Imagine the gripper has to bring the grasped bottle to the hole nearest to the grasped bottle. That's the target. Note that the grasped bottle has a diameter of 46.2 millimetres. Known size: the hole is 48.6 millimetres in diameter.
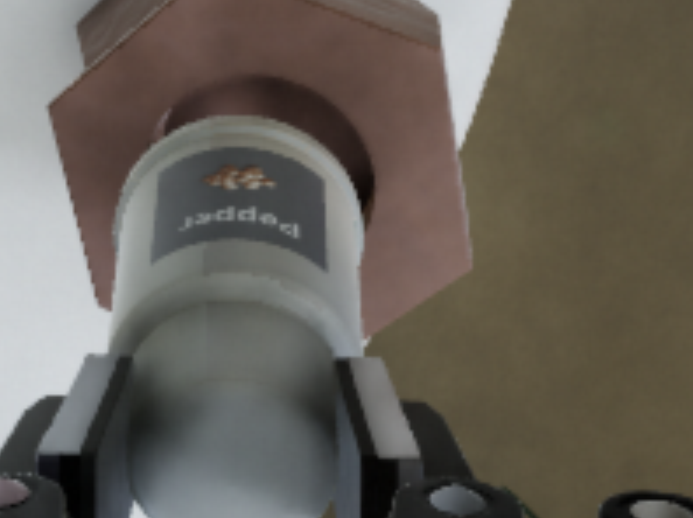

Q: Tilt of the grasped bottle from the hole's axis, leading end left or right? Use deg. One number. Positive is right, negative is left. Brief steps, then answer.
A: Leading end at (238, 227)
50 mm back along its center line: (234, 380)
If it were straight, that would be at (185, 365)
The difference has a component of 50.3 px right
At about 6.83 px/mm, that's 50.3 / 6.83 = 7.4 mm
Its back end leans asin(7.4 / 50) = 9° that way, so its leading end points left
Answer: -9
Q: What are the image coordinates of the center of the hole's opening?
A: (256, 187)
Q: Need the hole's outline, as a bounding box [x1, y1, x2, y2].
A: [142, 75, 374, 291]
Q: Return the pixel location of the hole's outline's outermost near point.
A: (296, 82)
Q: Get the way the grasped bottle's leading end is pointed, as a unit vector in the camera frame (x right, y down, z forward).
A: [0.04, -0.37, 0.93]
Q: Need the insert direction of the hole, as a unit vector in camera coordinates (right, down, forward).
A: [0.18, -0.32, 0.93]
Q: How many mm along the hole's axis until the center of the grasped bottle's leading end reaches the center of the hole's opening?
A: 21.9 mm
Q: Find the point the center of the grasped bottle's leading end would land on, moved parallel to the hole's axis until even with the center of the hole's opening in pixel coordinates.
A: (254, 185)
